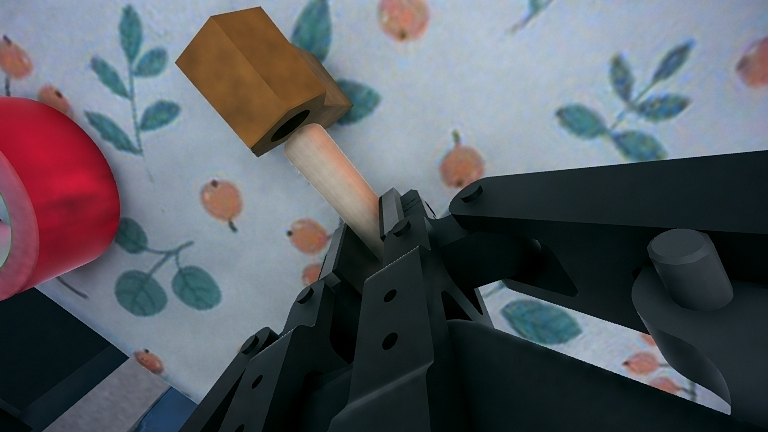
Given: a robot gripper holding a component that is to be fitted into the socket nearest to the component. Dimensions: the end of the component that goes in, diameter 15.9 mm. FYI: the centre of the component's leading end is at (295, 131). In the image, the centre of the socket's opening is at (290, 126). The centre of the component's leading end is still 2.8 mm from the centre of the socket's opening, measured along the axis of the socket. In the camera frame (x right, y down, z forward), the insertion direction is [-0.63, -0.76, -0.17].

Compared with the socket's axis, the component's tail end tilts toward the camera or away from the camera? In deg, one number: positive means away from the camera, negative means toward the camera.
7.4
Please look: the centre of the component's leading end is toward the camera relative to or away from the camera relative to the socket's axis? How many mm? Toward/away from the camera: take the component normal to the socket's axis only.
toward, 1.7 mm
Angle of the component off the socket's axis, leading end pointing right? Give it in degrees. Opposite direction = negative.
-0.8
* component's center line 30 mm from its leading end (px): (352, 198)
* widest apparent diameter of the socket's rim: 50 px
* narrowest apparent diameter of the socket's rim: 11 px
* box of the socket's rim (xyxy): [270, 109, 309, 141]
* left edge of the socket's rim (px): (271, 141)
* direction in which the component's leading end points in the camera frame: [-0.61, -0.73, -0.30]
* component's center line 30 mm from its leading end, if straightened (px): (353, 200)
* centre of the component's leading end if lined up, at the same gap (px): (296, 132)
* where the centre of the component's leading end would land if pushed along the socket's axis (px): (289, 125)
